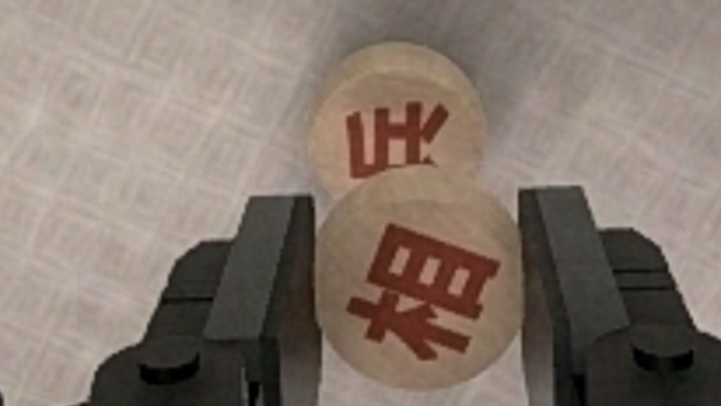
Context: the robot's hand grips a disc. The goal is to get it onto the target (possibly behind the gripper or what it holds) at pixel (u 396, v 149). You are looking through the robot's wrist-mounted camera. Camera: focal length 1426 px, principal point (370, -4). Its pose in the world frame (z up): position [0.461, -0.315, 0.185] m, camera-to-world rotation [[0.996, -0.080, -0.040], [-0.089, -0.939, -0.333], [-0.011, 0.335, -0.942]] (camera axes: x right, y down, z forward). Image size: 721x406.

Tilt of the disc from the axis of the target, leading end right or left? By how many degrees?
1° right
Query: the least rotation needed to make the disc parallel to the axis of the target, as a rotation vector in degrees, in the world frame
[7, 0, 0]
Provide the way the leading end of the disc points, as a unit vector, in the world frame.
[0.01, -0.12, -0.99]
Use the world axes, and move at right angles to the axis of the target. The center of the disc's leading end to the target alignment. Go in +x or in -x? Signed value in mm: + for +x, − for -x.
-2.4
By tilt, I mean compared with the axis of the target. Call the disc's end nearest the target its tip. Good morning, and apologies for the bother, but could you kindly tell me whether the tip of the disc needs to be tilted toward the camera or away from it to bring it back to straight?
Toward
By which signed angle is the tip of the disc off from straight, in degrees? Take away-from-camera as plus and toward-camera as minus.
+7°
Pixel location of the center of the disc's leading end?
(419, 257)
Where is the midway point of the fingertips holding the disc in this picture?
(418, 299)
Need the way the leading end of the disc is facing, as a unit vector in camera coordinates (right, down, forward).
[0.03, -0.22, 0.98]
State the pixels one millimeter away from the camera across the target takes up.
6.8
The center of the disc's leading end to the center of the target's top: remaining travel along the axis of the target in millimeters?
28.7 mm
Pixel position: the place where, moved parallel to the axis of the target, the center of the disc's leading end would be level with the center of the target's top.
(414, 149)
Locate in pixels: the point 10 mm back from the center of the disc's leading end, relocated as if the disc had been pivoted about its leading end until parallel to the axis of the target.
(421, 304)
